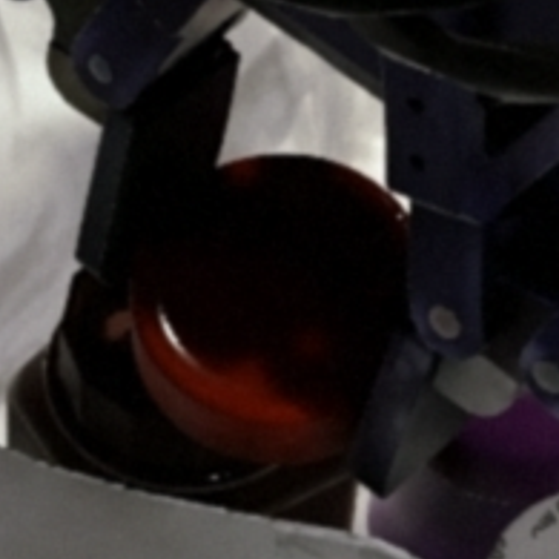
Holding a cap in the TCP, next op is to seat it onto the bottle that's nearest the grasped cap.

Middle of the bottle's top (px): [189, 320]
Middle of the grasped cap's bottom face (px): [283, 327]
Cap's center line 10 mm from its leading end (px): [282, 295]
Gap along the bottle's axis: 7.1 mm
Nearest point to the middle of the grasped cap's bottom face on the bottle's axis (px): [191, 292]
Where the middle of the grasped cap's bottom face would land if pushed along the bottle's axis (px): [280, 355]

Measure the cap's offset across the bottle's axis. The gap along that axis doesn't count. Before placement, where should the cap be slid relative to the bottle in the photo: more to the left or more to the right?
It should be slid more to the left.

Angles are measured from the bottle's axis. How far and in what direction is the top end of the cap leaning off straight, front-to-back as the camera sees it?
9.5° toward the camera

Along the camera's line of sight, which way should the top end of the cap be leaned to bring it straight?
Away from the camera

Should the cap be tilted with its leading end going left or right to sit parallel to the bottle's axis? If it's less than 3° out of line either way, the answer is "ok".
Left

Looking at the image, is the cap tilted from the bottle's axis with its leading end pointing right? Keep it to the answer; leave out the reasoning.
Yes

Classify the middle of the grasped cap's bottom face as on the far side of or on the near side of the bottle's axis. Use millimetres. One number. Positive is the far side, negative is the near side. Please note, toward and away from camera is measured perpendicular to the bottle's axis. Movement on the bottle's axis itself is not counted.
-5.1

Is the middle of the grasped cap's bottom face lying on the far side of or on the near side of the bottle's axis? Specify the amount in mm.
5.1 mm to the near side
